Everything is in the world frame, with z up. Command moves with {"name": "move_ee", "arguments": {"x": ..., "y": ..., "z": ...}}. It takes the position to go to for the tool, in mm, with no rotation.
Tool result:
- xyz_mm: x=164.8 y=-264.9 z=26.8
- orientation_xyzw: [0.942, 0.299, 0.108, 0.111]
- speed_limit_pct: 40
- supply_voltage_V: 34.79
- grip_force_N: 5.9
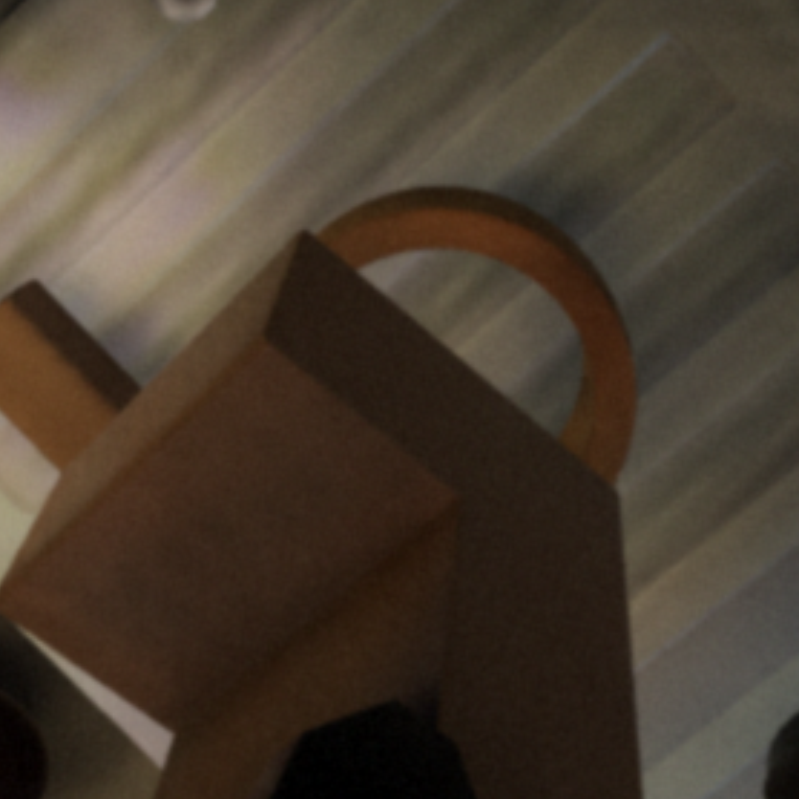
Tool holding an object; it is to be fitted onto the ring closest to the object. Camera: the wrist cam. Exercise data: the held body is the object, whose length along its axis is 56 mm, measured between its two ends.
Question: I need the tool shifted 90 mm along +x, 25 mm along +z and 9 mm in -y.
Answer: {"name": "move_ee", "arguments": {"x": 254.8, "y": -273.9, "z": 51.8}}
